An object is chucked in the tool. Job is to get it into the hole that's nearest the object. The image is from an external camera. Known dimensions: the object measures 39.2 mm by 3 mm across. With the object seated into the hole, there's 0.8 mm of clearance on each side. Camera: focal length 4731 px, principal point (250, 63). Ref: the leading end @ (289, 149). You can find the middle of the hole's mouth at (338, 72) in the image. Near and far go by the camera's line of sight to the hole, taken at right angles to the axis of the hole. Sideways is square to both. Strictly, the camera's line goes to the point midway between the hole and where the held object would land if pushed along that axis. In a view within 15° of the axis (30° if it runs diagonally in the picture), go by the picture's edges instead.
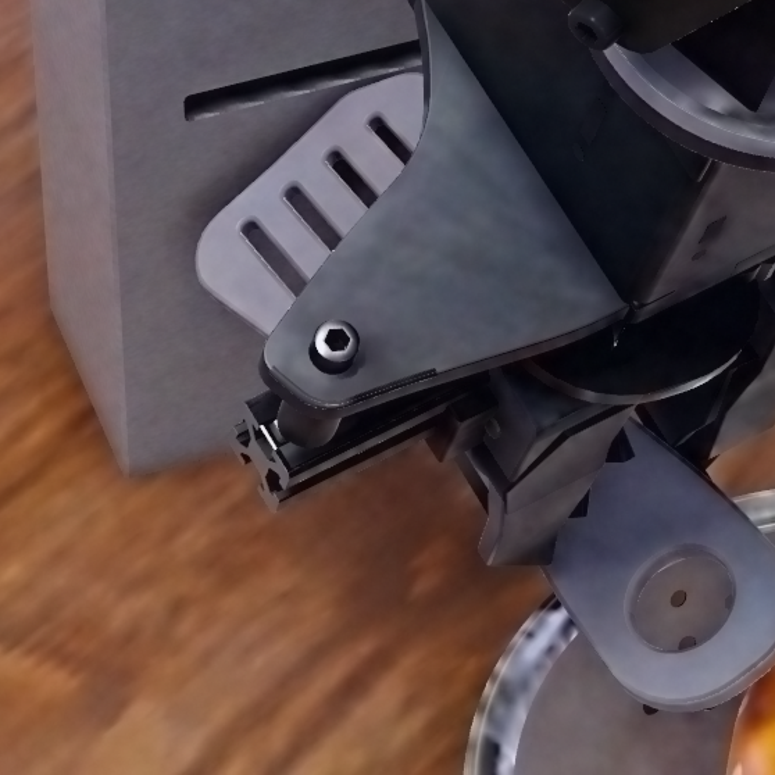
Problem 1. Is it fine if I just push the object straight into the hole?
No. Tilt the object's tail end 11.4° to the left and 4.8° nearer to the camera, pivoting on its leading end. Twist it 26.1° clockwise, as seen from its tail end. Move the object 9.9 mm to the right and 5.5 mm nearer to the camera. Then guide it straight in.

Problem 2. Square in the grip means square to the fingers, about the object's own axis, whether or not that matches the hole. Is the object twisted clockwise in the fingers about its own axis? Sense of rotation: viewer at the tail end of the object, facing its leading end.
No
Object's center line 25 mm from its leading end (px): (395, 270)
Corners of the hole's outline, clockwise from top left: (183, 96), (489, 21), (489, 47), (184, 123)
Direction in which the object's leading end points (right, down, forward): [-0.52, -0.58, 0.62]
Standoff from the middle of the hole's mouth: 2.8 mm
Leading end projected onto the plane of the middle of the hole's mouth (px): (281, 134)
